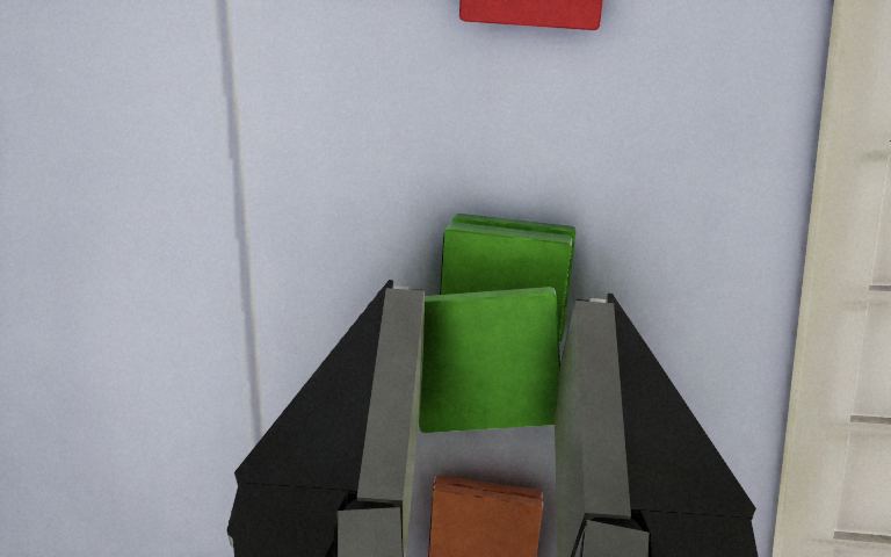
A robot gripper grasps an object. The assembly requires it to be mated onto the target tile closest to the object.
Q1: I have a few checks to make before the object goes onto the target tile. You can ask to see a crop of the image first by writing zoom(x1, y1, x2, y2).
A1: zoom(360, 140, 670, 450)
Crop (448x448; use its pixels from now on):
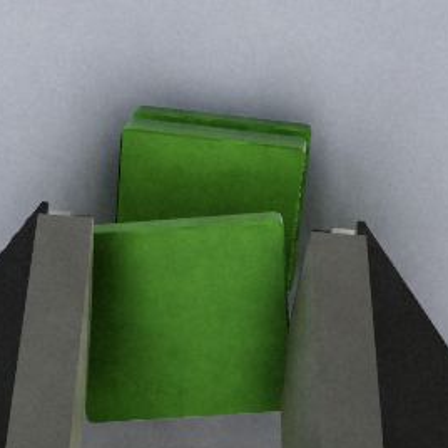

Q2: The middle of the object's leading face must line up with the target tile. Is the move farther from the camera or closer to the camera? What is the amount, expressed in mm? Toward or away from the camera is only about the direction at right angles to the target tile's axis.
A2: 0 mm

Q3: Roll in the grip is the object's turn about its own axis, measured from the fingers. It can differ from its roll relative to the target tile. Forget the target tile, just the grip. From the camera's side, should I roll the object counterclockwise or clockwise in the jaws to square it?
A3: clockwise

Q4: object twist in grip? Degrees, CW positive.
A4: -9°

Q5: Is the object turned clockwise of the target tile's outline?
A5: No.

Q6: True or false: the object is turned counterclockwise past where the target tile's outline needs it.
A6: True

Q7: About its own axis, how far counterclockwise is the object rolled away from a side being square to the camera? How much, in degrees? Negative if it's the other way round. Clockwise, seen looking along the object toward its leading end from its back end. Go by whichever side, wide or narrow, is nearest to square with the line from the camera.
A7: 5

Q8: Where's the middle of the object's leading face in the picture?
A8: x=181, y=314

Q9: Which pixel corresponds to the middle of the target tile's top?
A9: x=204, y=223

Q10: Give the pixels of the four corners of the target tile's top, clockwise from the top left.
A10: x=120, y=127, x=306, y=148, x=285, y=317, x=109, y=294

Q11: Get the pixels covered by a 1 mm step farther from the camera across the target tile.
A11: 6.5

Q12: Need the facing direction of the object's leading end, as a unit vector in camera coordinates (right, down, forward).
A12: [0.04, -0.38, 0.92]

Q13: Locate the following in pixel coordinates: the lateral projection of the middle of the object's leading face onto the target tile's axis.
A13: x=177, y=312

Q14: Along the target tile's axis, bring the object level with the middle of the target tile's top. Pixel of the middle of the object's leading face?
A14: x=207, y=226
